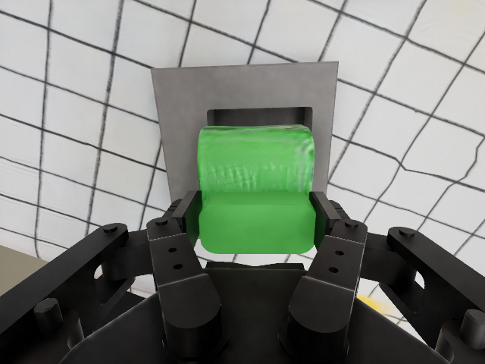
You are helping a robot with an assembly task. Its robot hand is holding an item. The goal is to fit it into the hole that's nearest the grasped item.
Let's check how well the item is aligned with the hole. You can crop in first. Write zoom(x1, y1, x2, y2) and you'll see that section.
zoom(140, 90, 370, 320)
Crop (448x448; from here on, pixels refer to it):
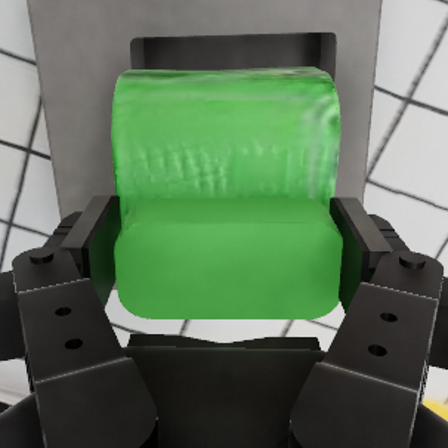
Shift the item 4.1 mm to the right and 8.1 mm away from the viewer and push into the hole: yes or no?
No. That move goes the wrong way. Swing the item's rear end 5 degrees away from the viewer, pivoting on its leading end. Move the item 4.1 mm to the right and 8.1 mm toward the viewer. Then push it straight in.
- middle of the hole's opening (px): [232, 133]
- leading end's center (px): [221, 159]
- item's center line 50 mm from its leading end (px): [222, 211]
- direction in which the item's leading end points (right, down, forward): [0.03, -0.30, 0.95]
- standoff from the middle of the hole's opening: 4.6 mm
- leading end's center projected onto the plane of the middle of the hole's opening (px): [221, 155]
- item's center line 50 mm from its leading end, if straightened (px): [219, 227]
